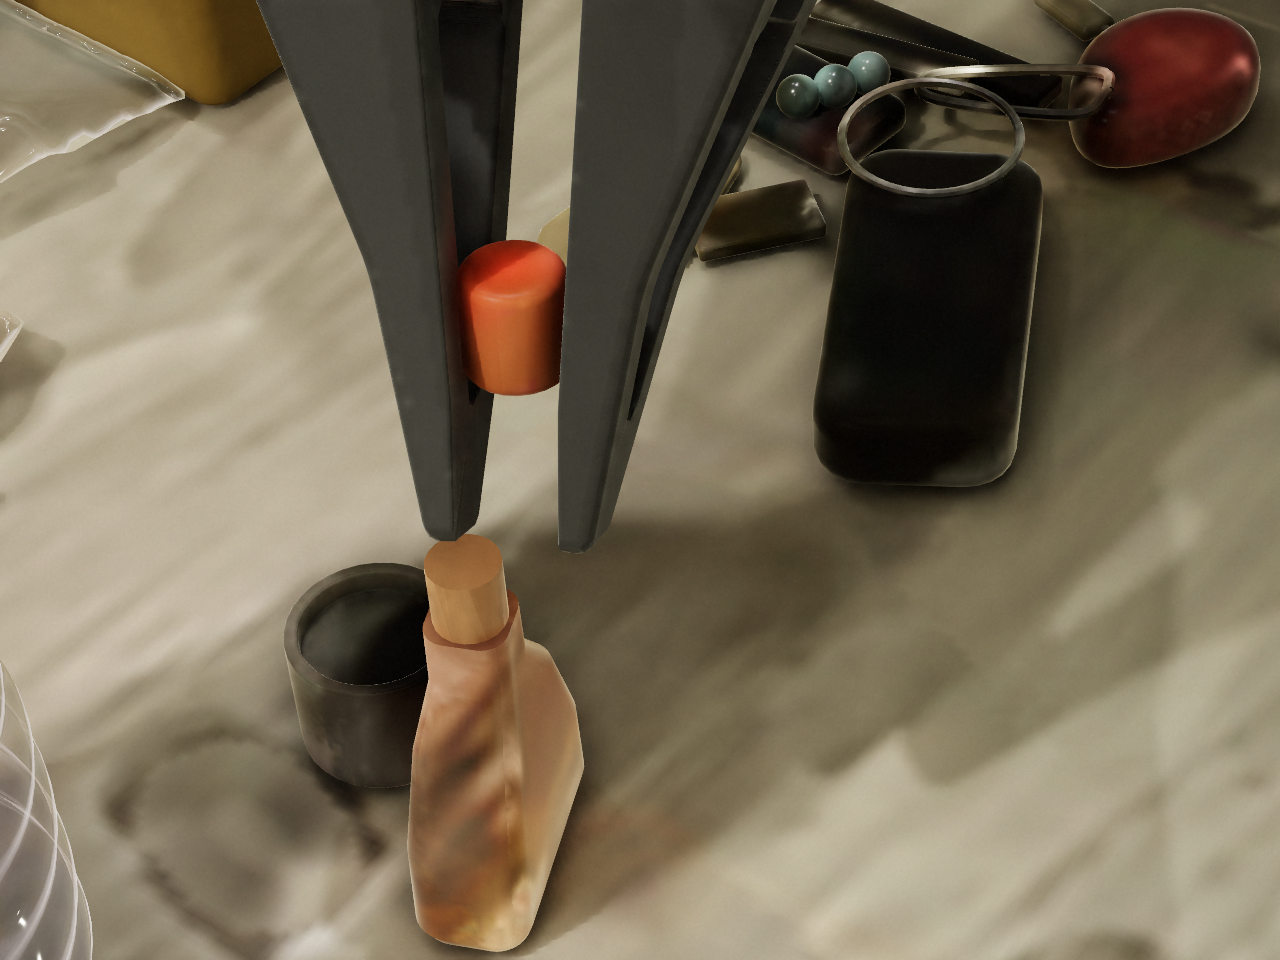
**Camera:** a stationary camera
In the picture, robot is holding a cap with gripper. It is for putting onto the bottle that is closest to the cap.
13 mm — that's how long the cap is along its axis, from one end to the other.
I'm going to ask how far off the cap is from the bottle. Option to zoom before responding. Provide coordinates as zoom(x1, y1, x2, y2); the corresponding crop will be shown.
zoom(310, 120, 800, 610)
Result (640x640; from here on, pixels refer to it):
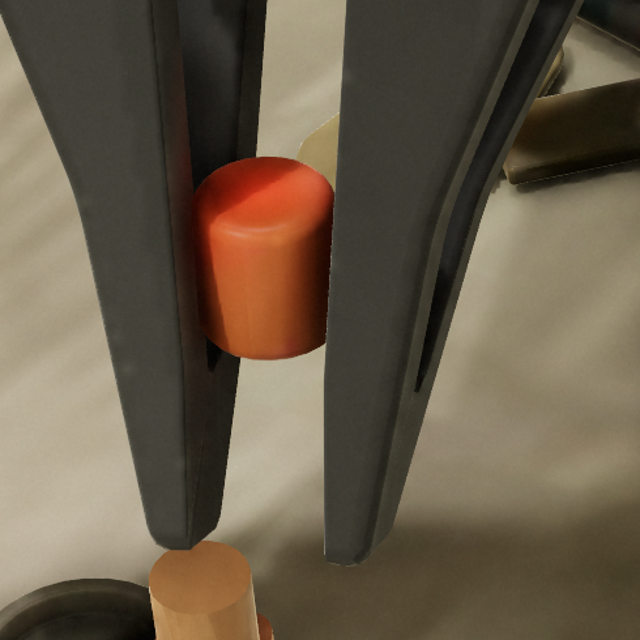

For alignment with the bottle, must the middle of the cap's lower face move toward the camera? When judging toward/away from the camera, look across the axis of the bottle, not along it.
no

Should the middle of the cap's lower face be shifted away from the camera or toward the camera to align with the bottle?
away

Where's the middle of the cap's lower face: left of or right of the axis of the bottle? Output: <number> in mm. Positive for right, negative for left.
9

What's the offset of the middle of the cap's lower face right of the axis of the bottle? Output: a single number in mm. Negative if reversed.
9

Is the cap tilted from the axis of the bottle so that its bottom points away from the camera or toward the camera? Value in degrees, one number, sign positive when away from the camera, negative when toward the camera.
-4
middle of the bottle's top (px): (199, 577)
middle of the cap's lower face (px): (273, 320)
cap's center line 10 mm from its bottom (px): (265, 225)
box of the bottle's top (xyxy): [148, 540, 250, 614]
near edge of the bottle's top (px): (204, 614)
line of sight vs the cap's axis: 52 degrees
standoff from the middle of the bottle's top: 32 mm
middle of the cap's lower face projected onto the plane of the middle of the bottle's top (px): (303, 582)
